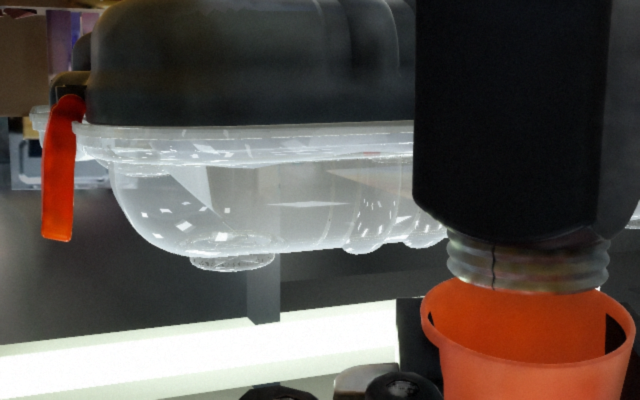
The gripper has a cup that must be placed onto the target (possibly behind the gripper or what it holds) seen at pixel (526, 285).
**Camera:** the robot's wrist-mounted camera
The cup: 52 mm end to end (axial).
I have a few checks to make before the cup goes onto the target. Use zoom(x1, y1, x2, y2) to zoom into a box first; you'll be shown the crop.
zoom(280, 40, 640, 400)
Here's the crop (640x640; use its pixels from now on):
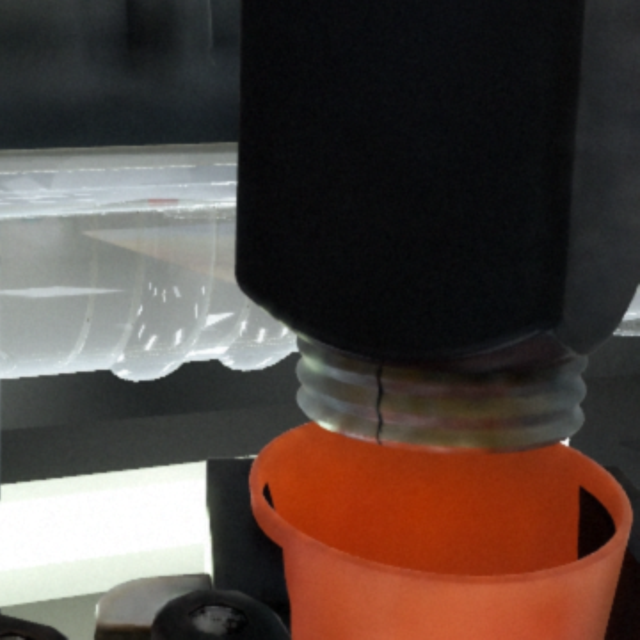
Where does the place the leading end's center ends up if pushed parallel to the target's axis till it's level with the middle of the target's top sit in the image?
[436, 444]
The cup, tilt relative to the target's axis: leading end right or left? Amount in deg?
1° right
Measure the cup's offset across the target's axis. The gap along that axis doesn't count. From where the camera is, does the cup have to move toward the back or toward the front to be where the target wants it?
back
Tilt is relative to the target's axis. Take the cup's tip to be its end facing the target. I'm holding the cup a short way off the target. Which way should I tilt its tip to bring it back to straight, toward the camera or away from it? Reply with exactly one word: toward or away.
away
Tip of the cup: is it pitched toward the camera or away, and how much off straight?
Toward, 8°
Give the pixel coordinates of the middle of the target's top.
[437, 437]
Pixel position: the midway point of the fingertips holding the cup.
[401, 530]
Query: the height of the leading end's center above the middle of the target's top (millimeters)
4.0
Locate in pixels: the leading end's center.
[435, 480]
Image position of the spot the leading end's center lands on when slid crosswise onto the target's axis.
[435, 471]
